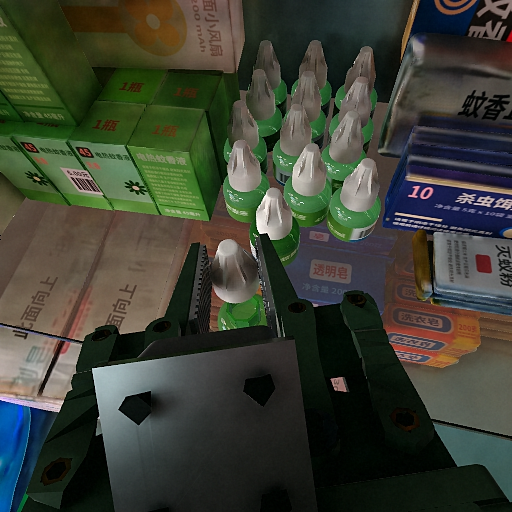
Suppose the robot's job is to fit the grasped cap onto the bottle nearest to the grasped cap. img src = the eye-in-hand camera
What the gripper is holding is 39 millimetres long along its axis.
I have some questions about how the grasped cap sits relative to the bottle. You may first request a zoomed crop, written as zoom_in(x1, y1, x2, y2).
zoom_in(170, 210, 290, 330)
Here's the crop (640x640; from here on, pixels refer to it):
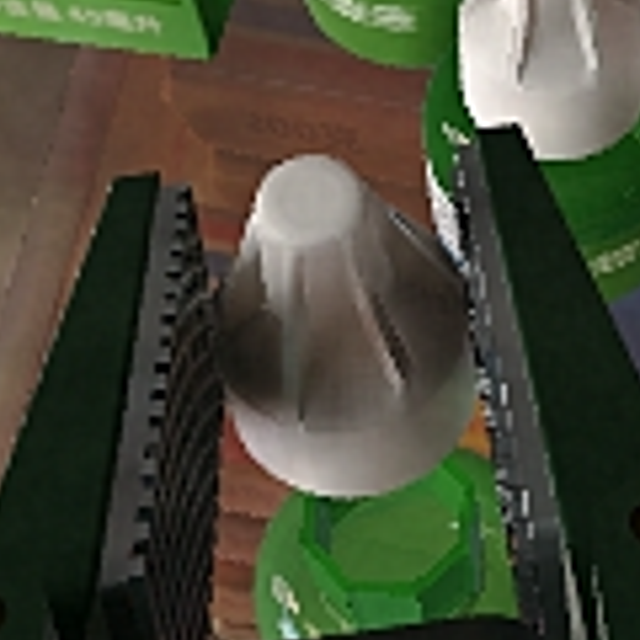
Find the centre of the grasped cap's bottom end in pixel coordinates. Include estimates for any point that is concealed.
(354, 379)
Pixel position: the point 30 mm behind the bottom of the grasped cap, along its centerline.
(321, 246)
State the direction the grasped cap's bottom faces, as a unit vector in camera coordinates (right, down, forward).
[0.05, 0.47, 0.88]
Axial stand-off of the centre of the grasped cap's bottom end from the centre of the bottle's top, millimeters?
27 mm
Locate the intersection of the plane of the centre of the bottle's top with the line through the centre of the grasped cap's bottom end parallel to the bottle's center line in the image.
(379, 472)
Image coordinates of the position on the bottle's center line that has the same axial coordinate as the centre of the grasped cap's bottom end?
(362, 421)
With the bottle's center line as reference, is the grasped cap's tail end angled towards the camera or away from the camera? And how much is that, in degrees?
Towards, 1 degree
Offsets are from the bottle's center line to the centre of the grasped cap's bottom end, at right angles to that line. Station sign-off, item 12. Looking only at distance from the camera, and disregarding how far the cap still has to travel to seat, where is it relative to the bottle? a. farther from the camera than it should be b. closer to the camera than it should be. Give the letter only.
a
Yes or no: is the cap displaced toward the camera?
No
